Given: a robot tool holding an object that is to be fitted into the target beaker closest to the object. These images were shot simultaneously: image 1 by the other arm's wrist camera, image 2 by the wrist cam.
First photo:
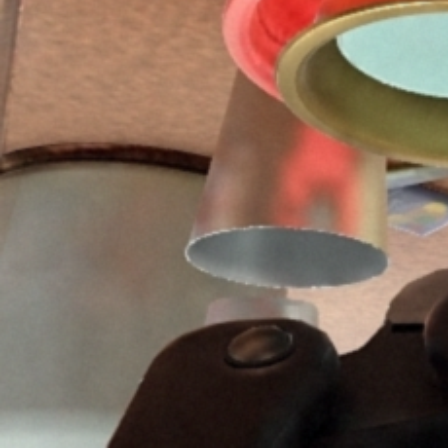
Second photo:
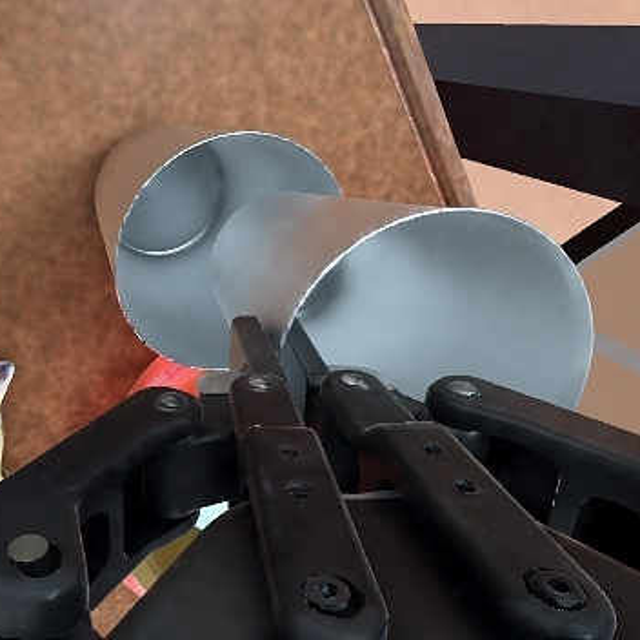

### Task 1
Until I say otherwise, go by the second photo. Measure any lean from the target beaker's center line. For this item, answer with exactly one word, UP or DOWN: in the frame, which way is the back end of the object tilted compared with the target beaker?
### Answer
UP

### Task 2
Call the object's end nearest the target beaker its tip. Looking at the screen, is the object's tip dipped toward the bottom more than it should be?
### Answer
Yes

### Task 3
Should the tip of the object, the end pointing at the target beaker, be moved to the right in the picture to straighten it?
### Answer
No

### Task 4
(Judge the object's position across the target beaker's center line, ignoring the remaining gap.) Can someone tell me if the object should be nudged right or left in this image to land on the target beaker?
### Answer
It should be nudged left.

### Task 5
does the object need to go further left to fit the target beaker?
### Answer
yes

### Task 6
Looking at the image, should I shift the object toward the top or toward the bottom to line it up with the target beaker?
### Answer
Shift it toward the bottom of the image.

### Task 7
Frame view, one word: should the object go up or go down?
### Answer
down
